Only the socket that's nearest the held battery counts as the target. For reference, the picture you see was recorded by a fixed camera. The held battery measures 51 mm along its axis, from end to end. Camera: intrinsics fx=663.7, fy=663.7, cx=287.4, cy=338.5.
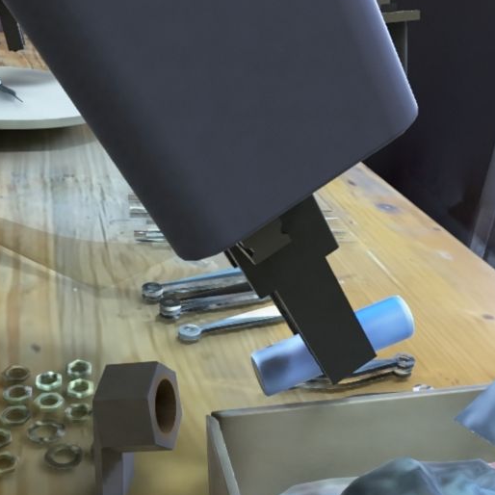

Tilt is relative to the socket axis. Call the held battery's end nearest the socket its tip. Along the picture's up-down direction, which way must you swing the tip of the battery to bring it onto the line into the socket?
Upward

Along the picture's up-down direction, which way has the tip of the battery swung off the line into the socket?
Downward

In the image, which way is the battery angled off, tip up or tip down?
Tip down

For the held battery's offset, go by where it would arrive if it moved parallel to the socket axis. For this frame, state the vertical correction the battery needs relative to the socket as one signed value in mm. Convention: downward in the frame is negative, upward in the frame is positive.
-7.5 mm

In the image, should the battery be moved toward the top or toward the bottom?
Bottom

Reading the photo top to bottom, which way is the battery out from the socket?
Toward the top

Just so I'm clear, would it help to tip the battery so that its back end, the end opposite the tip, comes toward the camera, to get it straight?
Yes

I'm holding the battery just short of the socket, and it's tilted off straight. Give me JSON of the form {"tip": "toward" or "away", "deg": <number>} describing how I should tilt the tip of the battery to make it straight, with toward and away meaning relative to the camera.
{"tip": "away", "deg": 20}
